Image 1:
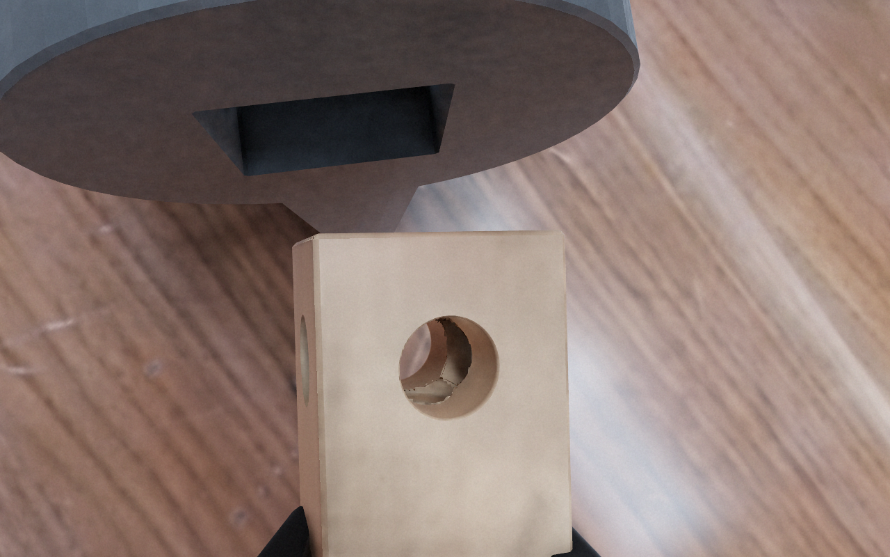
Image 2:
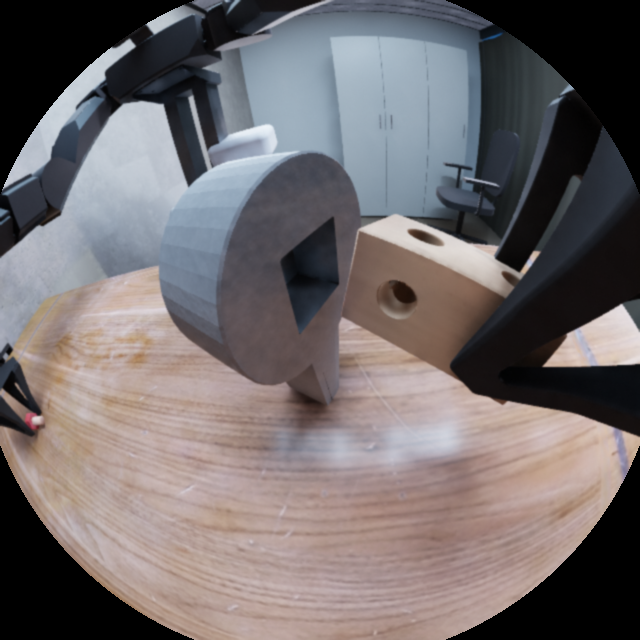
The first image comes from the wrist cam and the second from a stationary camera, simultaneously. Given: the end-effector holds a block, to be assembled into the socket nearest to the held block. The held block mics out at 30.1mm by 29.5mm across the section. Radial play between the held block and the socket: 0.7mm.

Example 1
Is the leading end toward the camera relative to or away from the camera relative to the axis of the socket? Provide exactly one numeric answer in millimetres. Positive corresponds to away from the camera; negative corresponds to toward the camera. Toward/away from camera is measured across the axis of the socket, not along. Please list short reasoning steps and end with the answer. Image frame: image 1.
Image 1: leading end at (414,237), socket at (335,136)
Image 2: leading end at (369,261), socket at (316,274)
Let g be the gap along the axis, d the offset away from image 1's camera, and s the offset to the right in image 1
s ≈ 8.7 mm
In image 1 it looks 13.9 mm out along the axis: 0.96 g + 0.29 d - 0.01 s = 13.9
In image 2 it looks -9.0 mm across the axis (down is positive): 0.74 d - 0.67 s = -9.0
Solving: g = 15.9 mm, d = -4.3 mm
So: -4.3

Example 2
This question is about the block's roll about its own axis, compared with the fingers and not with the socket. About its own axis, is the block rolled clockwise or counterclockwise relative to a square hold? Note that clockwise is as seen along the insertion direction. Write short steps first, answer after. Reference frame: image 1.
Across its leading end, its midline runs from (300,239) to (518,235)
Square in the fingers, that would run from (301,239) to (525,234)
So it's rolled about 13° clockwise
So: Clockwise

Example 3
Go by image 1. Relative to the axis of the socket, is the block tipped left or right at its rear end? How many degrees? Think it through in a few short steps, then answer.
Leading end at (414,237)
30 mm back along its center line: (420,464)
If it were straight, that would be at (446,467)
The difference has a component of 23.8 px left
At about 7.69 px/mm, that's 23.8 / 7.69 = 3.1 mm
Its rear end leans asin(3.1 / 30) = 6° that way, so its leading end points right
So: 6° left

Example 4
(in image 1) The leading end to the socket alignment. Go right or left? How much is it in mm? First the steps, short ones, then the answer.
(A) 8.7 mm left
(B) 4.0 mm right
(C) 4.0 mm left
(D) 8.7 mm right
Leading end at (414,237), socket at (335,136)
Gap along the axis ≈ 15.9 mm
Pushed straight in, it lands at (398,119)
Its miss has a component of 64.6 px right
Scale that way ≈ 7.39 px/mm
Offset = 64.6 / 7.39 = 8.7 mm
So: A

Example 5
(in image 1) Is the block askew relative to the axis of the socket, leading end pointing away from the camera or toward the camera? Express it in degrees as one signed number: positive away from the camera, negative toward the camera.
-7

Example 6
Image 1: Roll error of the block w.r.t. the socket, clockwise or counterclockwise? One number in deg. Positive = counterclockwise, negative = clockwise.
-11

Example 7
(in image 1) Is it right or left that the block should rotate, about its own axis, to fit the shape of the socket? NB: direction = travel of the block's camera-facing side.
Left
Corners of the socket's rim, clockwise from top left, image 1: (190,112), (455,82), (438,153), (245,176)
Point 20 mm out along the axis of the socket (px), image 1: (353,279)
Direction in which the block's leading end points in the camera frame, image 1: [-0.03, -1.00, -0.02]
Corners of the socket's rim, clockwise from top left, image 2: (279,260), (333,215), (339,284), (299,335)
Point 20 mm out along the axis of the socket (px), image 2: (371,289)
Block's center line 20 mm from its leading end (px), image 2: (424,286)
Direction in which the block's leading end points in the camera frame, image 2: [-0.81, -0.45, 0.38]
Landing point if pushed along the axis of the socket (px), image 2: (327,251)
